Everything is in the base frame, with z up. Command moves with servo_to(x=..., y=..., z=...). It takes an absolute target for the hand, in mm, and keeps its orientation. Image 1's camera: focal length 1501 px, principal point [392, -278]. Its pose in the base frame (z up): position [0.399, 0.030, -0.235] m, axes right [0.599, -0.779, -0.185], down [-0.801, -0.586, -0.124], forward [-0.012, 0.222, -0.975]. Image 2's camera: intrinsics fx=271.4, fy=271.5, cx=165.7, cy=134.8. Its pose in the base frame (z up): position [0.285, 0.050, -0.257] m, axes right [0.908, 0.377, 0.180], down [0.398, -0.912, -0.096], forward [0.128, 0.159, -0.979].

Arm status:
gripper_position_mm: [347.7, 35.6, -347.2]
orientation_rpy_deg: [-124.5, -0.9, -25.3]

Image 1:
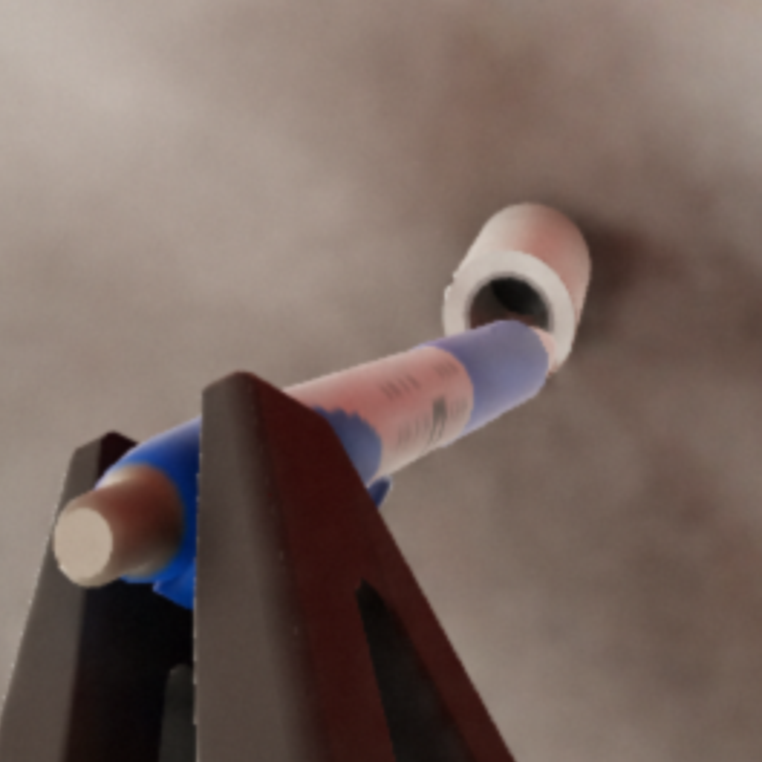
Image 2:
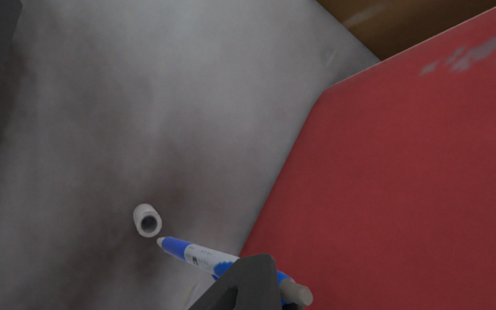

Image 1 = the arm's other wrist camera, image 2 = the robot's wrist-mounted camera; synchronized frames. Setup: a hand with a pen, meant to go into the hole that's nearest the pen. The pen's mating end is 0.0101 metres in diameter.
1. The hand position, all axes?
[347.7, 35.6, -347.2]
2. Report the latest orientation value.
[-124.5, -0.9, -25.3]
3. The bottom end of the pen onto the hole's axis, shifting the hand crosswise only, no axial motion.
servo_to(x=340.7, y=40.0, z=-347.2)
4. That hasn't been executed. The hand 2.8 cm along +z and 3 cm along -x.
servo_to(x=317.7, y=35.6, z=-319.2)
